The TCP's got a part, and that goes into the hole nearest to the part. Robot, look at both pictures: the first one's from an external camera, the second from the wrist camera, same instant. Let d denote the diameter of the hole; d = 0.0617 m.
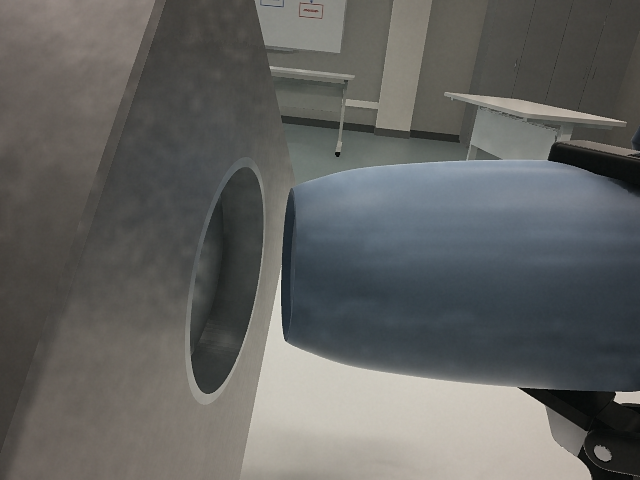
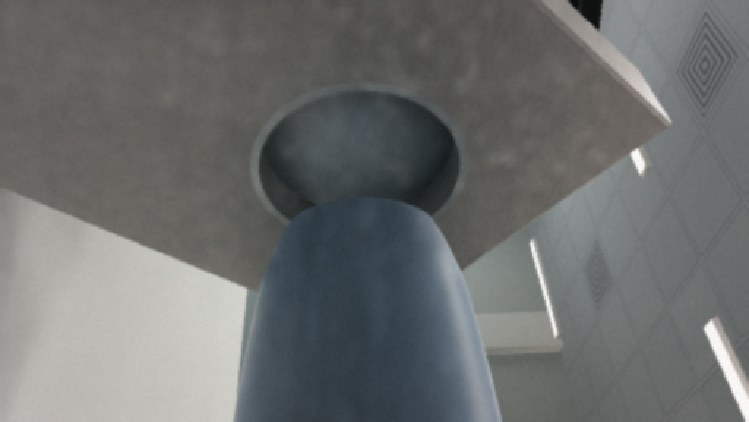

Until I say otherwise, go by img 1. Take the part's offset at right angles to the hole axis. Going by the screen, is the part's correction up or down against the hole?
The correction is down on the screen.
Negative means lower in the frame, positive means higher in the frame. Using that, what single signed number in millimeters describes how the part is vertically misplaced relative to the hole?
+6.4 mm
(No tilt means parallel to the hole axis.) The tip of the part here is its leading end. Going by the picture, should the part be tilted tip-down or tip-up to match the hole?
tip-up
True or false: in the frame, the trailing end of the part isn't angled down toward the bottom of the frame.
True
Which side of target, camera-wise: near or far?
Far.
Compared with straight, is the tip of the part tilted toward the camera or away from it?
The tip is tilted 14° toward the camera.
